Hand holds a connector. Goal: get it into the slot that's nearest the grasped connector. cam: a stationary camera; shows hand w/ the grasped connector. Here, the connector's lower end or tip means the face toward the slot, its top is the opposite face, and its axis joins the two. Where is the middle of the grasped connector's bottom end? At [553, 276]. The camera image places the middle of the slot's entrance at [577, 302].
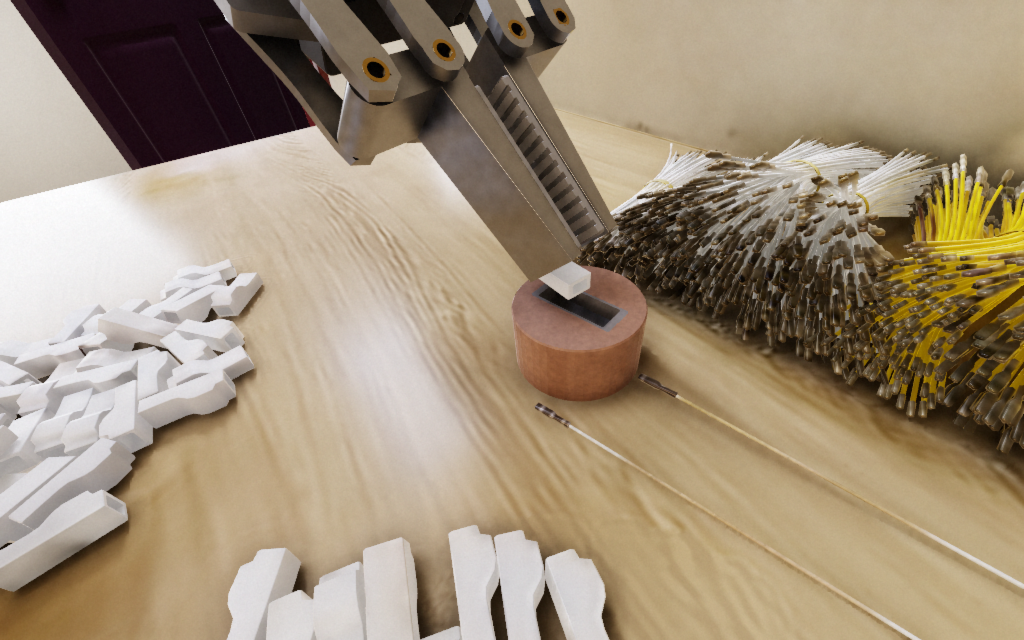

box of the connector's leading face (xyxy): [520, 255, 591, 301]

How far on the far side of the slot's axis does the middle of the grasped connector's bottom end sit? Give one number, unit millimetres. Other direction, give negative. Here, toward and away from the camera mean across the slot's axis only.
6.4

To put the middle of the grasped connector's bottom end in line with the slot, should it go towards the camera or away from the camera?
towards
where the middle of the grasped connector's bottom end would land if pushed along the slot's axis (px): [554, 291]

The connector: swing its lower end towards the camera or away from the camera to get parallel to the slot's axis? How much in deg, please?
towards, 1°
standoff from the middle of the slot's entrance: 6.6 mm

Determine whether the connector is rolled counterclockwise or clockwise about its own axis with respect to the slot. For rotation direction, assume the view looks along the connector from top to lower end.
clockwise

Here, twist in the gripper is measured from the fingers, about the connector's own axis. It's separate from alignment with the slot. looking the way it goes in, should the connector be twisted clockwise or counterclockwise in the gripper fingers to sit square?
counterclockwise
